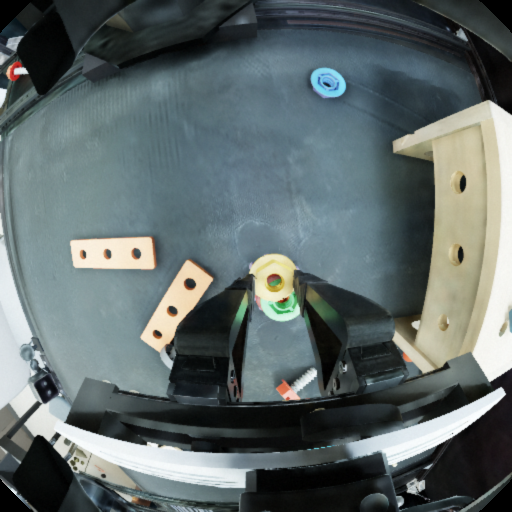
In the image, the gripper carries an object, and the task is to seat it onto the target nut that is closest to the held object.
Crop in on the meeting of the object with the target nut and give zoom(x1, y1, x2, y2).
zoom(180, 200, 360, 380)
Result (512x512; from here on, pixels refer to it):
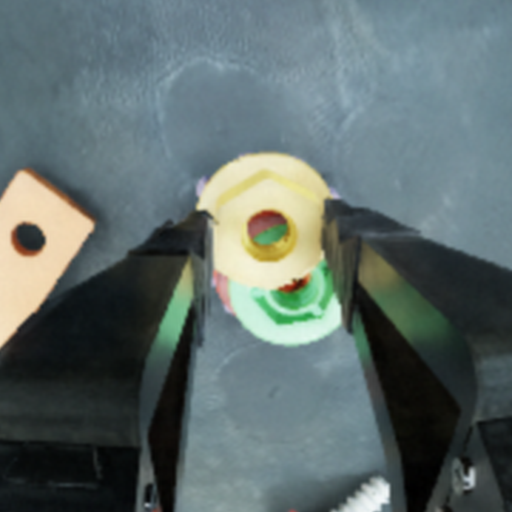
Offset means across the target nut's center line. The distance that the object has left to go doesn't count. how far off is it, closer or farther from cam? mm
closer, 21 mm
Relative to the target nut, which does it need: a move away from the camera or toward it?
away
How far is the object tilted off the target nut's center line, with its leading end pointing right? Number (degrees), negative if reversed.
1
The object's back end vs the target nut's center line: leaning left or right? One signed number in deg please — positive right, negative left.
-1
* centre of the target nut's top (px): [295, 287]
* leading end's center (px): [265, 220]
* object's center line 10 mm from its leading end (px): [268, 232]
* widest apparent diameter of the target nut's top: 133 px
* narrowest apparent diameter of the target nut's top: 120 px
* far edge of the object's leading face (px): [284, 283]
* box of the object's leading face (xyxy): [195, 151, 335, 285]
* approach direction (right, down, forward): [0.00, -0.19, 0.98]
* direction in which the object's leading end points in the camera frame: [0.01, -0.19, 0.98]
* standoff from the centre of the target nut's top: 4 mm
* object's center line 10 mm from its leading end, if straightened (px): [269, 232]
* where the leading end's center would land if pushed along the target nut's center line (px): [264, 216]
